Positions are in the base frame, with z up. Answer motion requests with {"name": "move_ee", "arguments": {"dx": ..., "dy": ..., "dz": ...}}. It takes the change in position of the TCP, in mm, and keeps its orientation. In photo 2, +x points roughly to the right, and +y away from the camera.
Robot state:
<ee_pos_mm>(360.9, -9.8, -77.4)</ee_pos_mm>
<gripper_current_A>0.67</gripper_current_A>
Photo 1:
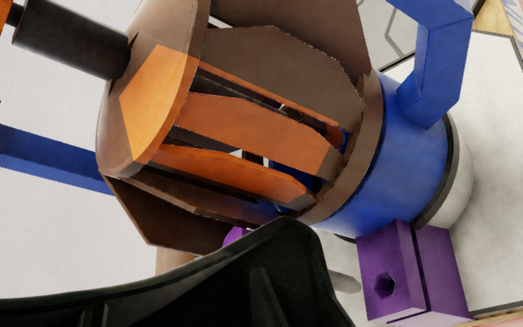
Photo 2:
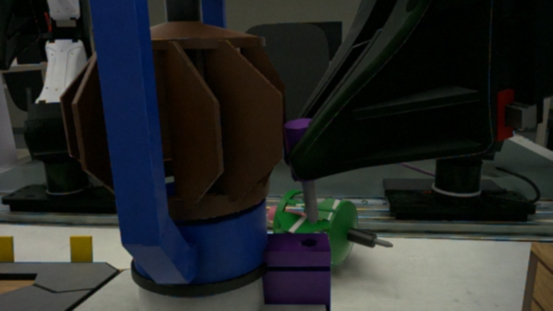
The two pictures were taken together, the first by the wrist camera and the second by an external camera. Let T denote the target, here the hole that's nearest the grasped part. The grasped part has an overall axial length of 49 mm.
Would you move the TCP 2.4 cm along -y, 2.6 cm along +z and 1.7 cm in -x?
{"name": "move_ee", "arguments": {"dx": -17.0, "dy": -24.0, "dz": 26.0}}
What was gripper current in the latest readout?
0.67 A
